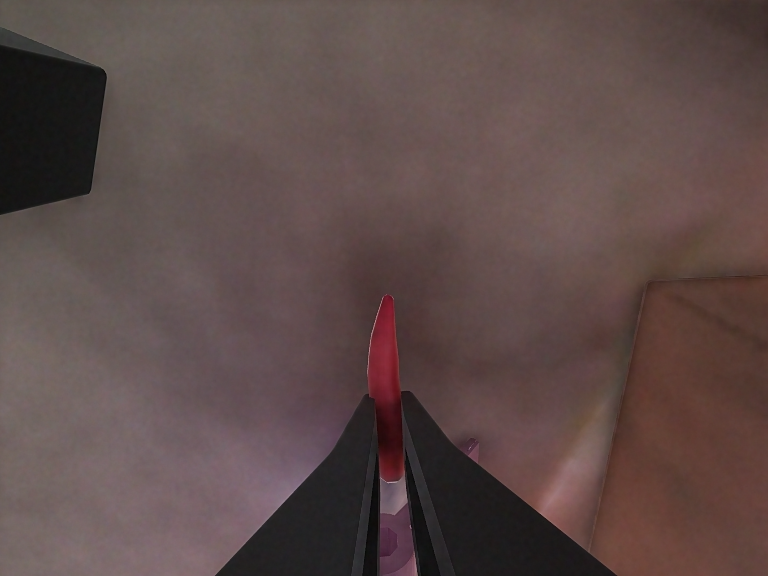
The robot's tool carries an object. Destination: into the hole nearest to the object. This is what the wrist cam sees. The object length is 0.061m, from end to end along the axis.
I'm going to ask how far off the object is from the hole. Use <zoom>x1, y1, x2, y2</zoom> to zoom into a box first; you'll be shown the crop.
<zoom>250, 296, 530, 576</zoom>
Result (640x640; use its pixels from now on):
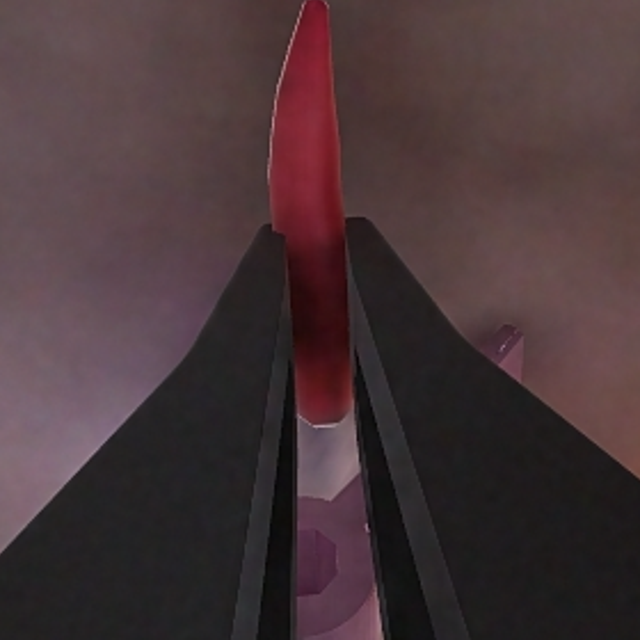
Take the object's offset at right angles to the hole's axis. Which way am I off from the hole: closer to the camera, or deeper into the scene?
Closer to the camera.
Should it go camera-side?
No.
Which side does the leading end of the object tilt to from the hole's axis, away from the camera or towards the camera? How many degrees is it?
2 deg away
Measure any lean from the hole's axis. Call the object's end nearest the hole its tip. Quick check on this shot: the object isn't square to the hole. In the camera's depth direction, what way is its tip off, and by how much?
Away from the camera, 2°
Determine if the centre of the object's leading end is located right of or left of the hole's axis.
right
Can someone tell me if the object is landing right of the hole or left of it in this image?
It's landing right of it.
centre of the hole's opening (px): [302, 561]
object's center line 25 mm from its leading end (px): [315, 266]
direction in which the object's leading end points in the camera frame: [0.05, 0.91, 0.40]
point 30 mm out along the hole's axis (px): [293, 406]
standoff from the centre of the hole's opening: 31.1 mm
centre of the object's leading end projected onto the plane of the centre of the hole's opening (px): [332, 580]
